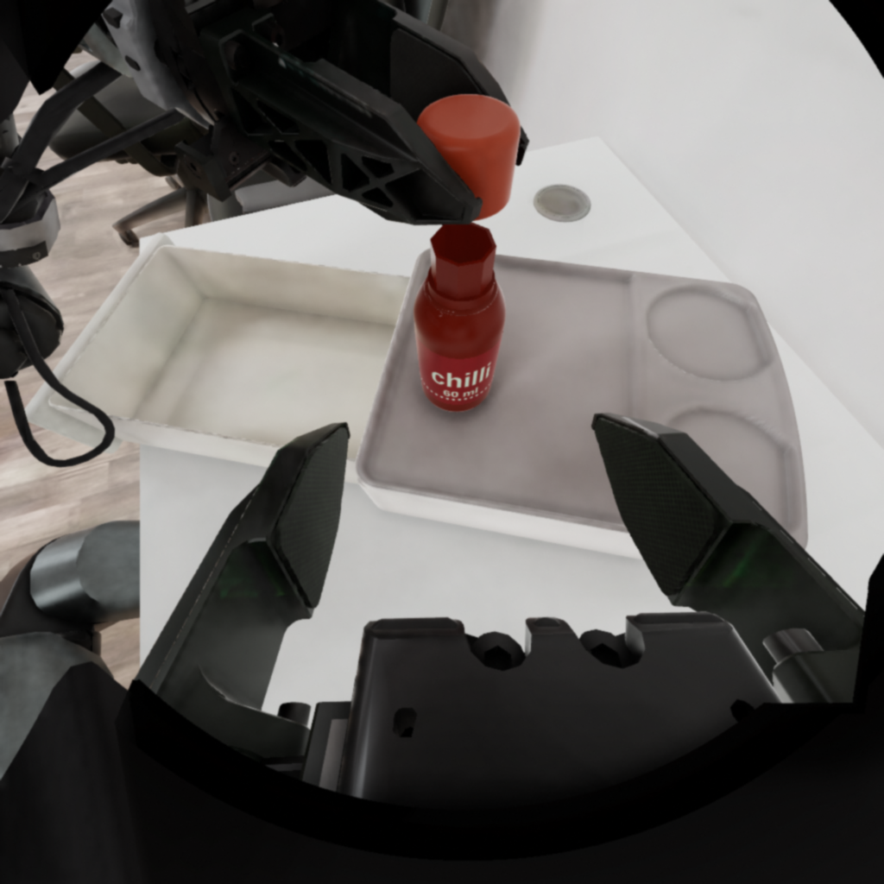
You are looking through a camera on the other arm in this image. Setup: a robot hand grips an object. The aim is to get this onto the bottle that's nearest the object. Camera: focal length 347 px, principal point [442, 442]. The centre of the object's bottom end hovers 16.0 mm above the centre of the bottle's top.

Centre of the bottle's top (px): [463, 242]
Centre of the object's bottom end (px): [465, 192]
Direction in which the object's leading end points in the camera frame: [0.01, 0.42, 0.91]
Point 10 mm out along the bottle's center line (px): [464, 216]
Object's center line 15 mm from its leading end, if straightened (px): [467, 139]
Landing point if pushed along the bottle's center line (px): [463, 237]

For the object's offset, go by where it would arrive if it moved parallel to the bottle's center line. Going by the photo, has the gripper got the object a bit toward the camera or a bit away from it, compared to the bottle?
A bit away from the camera, 3.1 mm.

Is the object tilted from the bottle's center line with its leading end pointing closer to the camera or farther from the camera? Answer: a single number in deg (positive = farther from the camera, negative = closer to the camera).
-1

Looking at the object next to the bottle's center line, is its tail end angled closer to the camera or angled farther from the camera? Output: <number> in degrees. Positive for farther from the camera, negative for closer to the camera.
1
